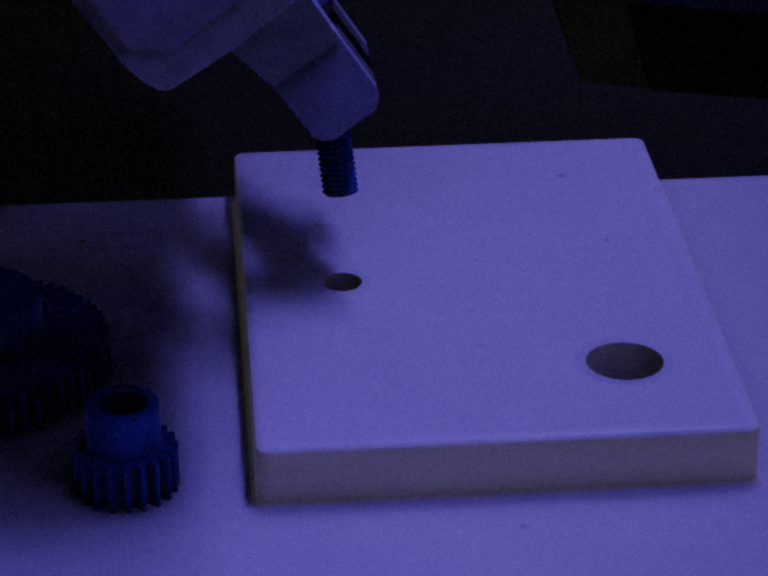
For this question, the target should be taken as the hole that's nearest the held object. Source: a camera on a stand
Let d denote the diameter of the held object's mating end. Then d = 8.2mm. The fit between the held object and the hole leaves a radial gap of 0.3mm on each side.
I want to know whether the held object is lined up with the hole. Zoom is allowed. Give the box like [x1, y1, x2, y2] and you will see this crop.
[200, 90, 470, 360]
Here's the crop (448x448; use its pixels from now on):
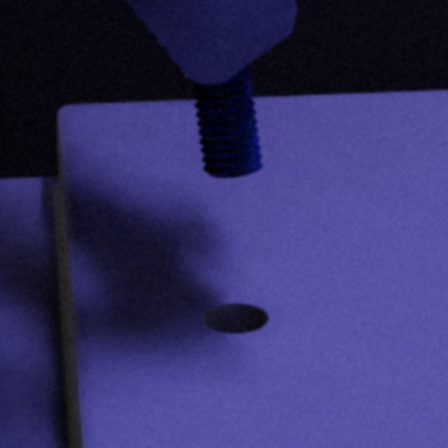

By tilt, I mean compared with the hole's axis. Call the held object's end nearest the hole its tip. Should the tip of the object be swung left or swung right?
It should be swung left.

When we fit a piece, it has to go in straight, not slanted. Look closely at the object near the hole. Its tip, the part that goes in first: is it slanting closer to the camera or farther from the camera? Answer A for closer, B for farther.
A

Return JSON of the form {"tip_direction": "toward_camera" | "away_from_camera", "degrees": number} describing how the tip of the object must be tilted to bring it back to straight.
{"tip_direction": "away_from_camera", "degrees": 7}

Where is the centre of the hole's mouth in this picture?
(235, 317)

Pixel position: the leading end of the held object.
(233, 169)

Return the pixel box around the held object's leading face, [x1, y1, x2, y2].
[203, 159, 263, 179]

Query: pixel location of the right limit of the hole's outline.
(267, 317)

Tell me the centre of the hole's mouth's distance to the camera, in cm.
61.6 cm

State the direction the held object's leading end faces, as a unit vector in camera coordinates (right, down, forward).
[0.11, 0.93, 0.34]

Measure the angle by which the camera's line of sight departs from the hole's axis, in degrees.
63
